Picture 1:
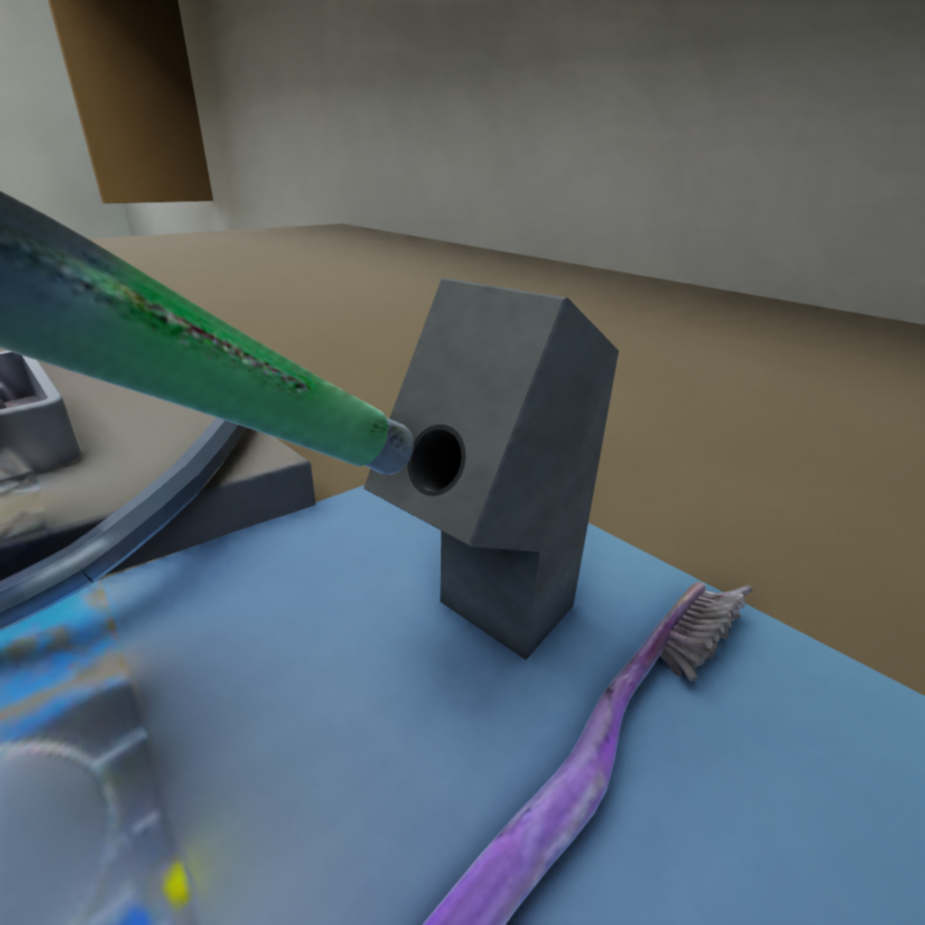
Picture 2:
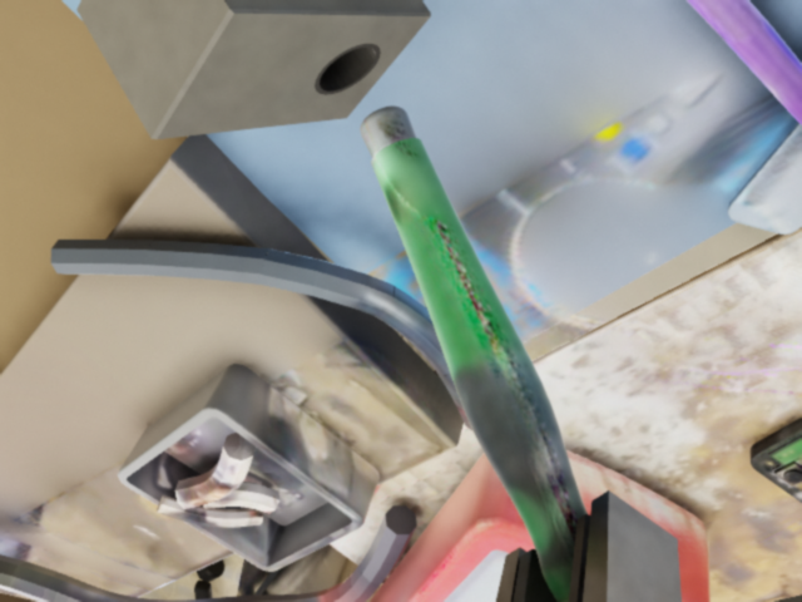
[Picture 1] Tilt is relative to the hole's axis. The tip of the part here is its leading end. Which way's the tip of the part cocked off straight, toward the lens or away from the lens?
Toward
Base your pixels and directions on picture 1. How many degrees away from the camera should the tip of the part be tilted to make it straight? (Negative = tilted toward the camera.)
6°
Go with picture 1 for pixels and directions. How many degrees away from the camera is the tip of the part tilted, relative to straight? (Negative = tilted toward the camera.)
-6°
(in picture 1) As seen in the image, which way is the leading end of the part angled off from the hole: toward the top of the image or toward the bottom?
bottom
